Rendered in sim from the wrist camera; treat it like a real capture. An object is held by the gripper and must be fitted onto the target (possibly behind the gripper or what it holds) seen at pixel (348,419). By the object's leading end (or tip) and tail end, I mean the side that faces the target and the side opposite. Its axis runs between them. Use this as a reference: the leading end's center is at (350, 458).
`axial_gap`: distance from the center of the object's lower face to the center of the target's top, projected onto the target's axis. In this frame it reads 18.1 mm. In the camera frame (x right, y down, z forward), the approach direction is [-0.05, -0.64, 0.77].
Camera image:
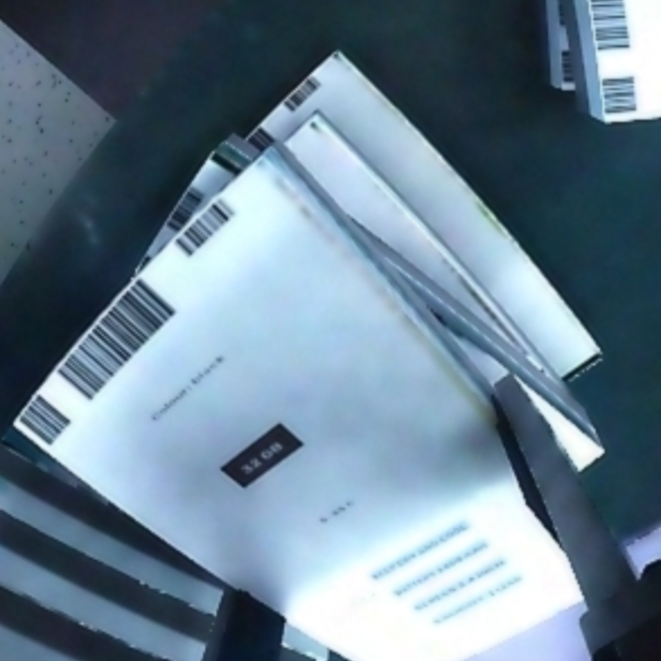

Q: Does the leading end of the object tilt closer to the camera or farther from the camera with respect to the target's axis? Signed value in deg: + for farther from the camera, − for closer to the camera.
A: 3

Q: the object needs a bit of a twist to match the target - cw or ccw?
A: ccw

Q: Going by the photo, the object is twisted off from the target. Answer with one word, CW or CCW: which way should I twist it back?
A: CCW

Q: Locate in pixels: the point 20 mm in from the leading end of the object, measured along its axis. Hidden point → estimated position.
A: (352, 506)

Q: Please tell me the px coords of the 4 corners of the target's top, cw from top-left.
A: (213, 148), (606, 451), (431, 581), (70, 387)

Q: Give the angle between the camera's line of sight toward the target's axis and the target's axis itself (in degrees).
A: 38°

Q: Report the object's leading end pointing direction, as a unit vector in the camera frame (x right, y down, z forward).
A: [-0.06, -0.59, 0.80]

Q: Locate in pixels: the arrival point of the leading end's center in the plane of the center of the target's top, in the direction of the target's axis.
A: (351, 419)
